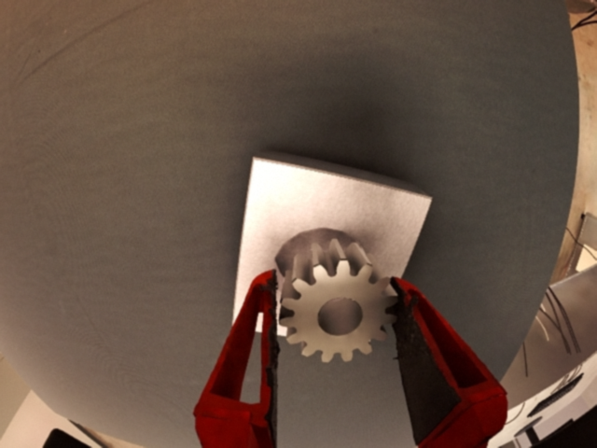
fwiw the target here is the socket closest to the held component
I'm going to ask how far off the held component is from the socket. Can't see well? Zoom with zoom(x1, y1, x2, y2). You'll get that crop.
zoom(220, 180, 440, 400)
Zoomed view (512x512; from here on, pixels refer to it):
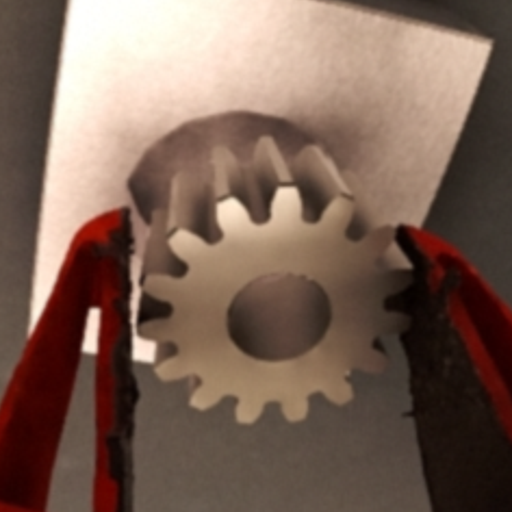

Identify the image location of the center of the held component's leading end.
(262, 246)

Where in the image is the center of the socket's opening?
(234, 213)

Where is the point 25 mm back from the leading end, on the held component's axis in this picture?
(279, 317)

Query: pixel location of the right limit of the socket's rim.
(343, 192)

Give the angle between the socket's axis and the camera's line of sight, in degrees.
33°

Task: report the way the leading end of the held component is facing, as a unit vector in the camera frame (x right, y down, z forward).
[0.02, -0.20, 0.98]

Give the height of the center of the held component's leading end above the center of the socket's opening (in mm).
13 mm

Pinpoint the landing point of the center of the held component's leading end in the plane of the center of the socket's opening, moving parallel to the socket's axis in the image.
(254, 209)

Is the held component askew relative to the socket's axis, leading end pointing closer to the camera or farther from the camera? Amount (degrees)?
farther, 11°

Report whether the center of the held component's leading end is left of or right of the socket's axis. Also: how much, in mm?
right, 4 mm

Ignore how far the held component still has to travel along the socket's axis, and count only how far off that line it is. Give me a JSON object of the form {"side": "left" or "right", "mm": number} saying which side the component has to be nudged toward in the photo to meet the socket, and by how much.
{"side": "left", "mm": 4}
